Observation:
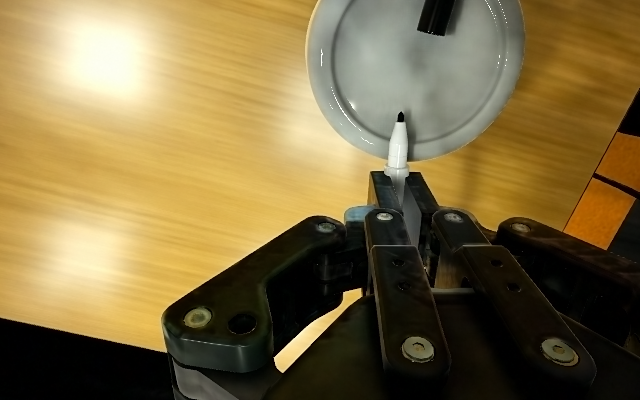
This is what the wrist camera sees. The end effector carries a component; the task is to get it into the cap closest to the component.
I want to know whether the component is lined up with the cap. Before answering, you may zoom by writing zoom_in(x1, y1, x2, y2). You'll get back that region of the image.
zoom_in(310, 0, 560, 250)
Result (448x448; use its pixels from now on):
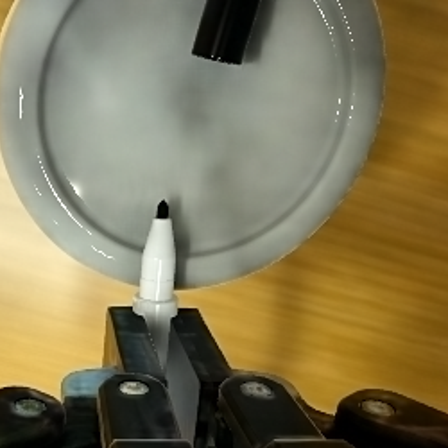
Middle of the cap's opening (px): (215, 60)
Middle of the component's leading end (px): (163, 198)
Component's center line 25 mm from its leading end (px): (154, 313)
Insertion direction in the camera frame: [0.21, -0.90, -0.37]
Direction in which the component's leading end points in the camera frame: [0.01, -0.93, -0.37]
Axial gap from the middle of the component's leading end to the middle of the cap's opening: 28 mm
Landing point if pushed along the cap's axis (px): (203, 57)
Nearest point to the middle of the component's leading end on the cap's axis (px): (174, 201)
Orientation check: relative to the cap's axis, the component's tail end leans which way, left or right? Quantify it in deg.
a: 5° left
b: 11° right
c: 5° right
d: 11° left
b
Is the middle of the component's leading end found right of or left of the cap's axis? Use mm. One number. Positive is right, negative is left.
-2
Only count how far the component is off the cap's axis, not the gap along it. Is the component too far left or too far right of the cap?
left
